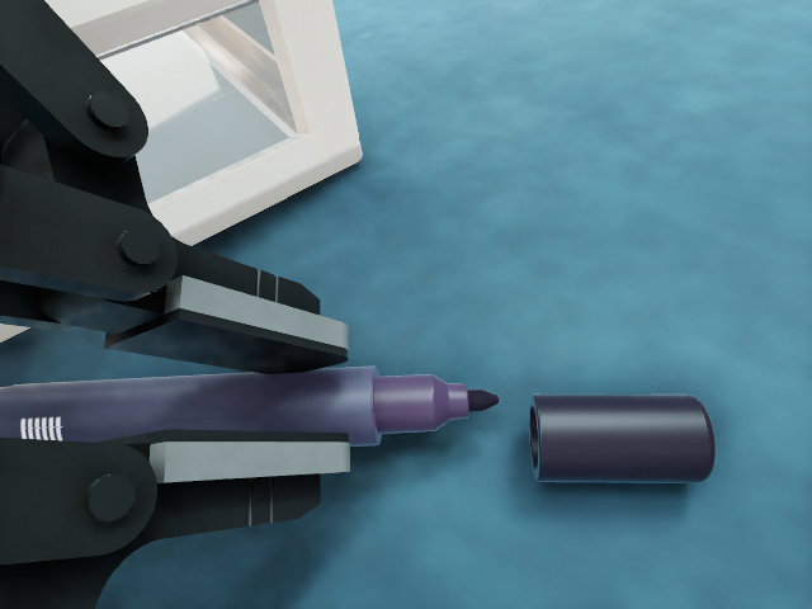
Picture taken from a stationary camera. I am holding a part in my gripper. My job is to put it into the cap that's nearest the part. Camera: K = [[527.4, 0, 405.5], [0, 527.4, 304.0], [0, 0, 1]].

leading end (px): (498, 399)
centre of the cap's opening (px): (533, 437)
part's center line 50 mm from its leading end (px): (265, 410)
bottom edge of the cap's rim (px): (535, 469)
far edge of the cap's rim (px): (530, 436)
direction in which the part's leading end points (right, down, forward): [1.00, -0.06, -0.06]
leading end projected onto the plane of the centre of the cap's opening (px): (532, 399)
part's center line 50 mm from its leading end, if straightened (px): (268, 400)
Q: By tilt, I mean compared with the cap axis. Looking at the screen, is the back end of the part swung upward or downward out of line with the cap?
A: downward
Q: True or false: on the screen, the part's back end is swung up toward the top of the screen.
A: False
